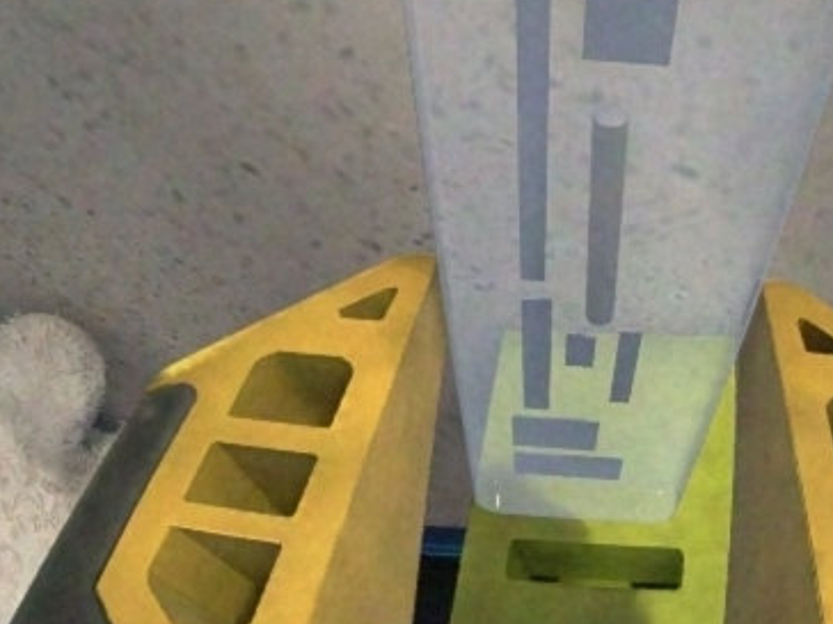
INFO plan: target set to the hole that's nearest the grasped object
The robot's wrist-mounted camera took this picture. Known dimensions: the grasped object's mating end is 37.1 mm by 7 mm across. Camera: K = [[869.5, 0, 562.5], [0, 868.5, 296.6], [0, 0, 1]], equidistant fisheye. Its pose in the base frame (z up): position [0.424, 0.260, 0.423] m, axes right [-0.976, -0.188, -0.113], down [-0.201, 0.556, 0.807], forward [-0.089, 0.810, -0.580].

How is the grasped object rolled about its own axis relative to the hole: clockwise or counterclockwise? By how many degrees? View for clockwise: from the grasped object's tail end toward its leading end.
Counterclockwise, 3°
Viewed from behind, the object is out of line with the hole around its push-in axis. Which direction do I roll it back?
Clockwise
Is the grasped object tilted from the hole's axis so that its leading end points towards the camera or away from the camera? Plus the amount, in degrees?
Away, 4°
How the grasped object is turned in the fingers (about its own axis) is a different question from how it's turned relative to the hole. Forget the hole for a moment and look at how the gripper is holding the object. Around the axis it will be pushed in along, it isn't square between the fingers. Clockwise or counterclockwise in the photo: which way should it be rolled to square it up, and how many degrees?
clockwise, 2 degrees
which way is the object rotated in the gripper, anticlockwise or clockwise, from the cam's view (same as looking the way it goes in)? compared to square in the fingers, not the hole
anticlockwise
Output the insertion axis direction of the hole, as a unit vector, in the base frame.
[-0.31, 0.95, 0.00]
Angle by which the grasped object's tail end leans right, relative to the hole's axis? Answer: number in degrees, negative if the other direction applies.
8
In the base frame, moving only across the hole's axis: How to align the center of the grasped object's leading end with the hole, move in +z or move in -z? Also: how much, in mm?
-z, 0.3 mm
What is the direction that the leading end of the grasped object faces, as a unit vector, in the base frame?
[-0.16, 0.99, -0.01]
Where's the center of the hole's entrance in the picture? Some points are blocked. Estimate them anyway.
[594, 564]
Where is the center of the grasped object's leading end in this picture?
[575, 504]
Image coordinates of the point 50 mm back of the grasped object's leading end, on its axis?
[588, 373]
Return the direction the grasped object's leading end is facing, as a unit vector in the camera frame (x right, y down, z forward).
[-0.02, 0.57, 0.82]
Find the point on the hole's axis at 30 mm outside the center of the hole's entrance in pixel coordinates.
[580, 516]
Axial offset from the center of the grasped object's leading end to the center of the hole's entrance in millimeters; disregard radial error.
36.7 mm
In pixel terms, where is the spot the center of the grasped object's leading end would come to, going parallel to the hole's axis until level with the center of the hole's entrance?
[593, 565]
